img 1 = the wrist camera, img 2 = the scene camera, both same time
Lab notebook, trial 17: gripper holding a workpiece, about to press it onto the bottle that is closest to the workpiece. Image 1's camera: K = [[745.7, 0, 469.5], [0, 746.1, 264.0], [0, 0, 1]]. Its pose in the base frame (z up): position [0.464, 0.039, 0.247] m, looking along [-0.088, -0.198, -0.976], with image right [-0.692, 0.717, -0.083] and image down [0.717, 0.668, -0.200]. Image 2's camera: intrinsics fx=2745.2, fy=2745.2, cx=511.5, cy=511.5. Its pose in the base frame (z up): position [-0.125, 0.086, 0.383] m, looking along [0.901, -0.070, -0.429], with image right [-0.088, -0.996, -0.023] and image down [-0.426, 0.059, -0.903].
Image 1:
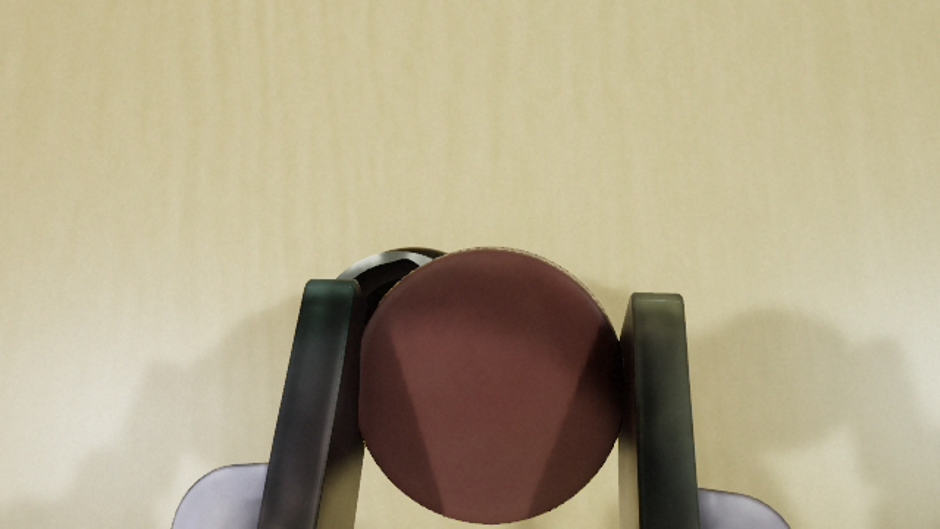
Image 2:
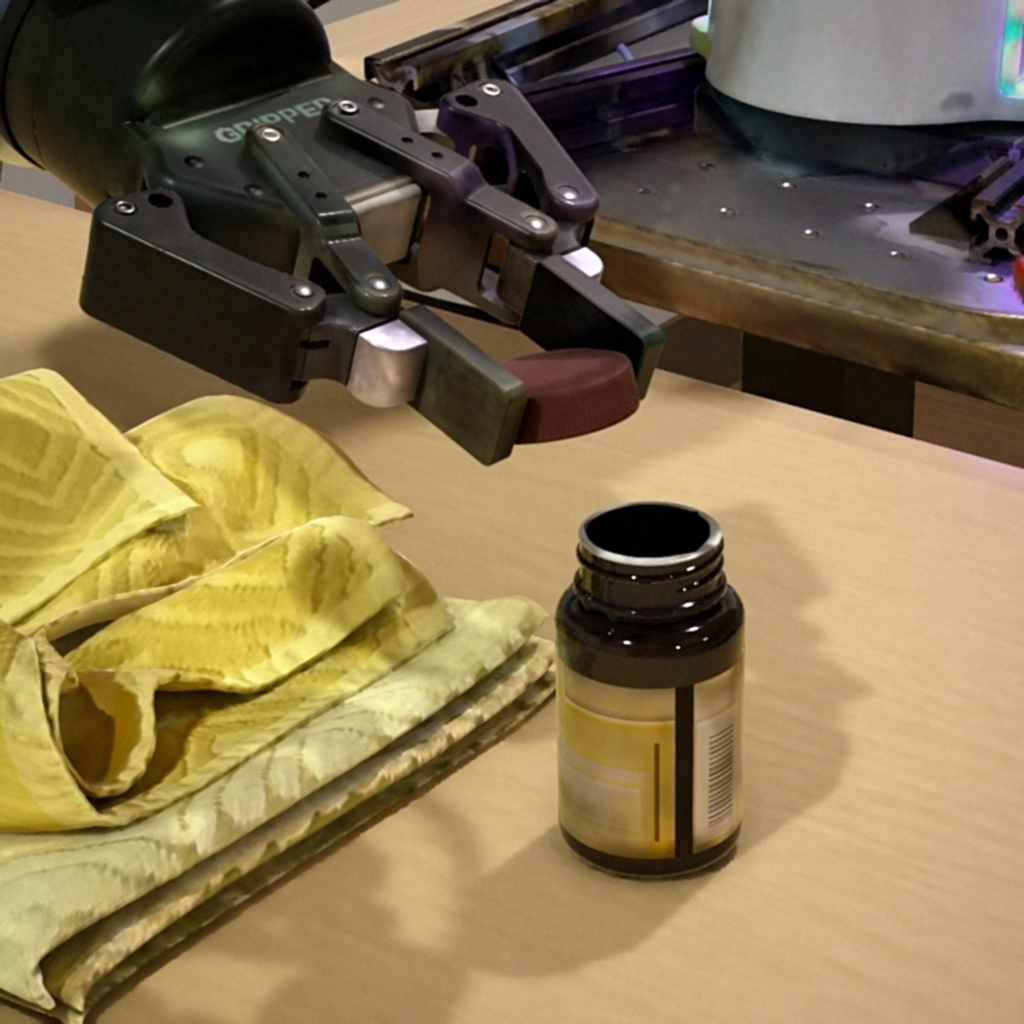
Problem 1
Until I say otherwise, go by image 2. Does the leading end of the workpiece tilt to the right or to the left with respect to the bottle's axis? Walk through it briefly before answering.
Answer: Leading end at (552, 416)
10 mm back along its center line: (545, 376)
If it were straight, that would be at (551, 377)
The difference has a component of 5.9 px to the left
At about 4.28 px/mm, that's 5.9 / 4.28 = 1.4 mm
Its rear end leans asin(1.4 / 10) = 8° that way, so its leading end points to the right
=> right
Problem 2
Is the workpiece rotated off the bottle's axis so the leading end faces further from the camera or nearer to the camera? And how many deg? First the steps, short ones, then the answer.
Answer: Leading end at (552, 416)
10 mm back along its center line: (545, 376)
If it were straight, that would be at (551, 377)
The difference has a component of 2.1 px further from the camera
At about 1.65 px/mm, that's 2.1 / 1.65 = 1.3 mm
Its rear end leans asin(1.3 / 10) = 7° that way, so its leading end points nearer to the camera
=> 7° nearer
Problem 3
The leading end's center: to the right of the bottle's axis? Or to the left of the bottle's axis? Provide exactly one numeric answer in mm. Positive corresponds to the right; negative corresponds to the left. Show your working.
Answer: Leading end at (552, 416), bottle at (649, 530)
Gap along the axis ≈ 34.9 mm
Pushed straight on, it lands at (554, 550)
Its miss has a component of 95.1 px to the left
Scale that way ≈ 4.14 px/mm
Offset = 95.1 / 4.14 = 23.0 mm
=> -23.0
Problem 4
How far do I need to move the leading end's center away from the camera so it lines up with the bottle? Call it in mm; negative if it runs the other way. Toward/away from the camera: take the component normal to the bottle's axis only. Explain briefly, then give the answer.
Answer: Image 2: leading end at (552, 416), bottle at (649, 530)
Image 1: leading end at (491, 377), bottle at (393, 331)
Let g be the gap along the axis, d the offset away from image 2's camera, and s the offset to the right in image 2
s ≈ -23.0 mm
In image 2 it looks 26.8 mm out along the axis: 0.9 g + 0.44 d + 0.01 s = 26.8
In image 1 it looks -1.9 mm across the axis (down is positive): 0.94 d - 0.33 s = -1.9
Solving: g = 35.0 mm, d = -10.1 mm
=> +10.1
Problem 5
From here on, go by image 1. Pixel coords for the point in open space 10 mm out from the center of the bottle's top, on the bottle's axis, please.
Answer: (384, 326)
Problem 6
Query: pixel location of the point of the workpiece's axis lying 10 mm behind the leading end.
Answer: (486, 386)
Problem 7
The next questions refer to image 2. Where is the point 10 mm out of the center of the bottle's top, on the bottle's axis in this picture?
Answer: (649, 493)
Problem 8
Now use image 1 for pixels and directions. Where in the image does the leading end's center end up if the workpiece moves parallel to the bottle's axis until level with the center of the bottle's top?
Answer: (500, 386)
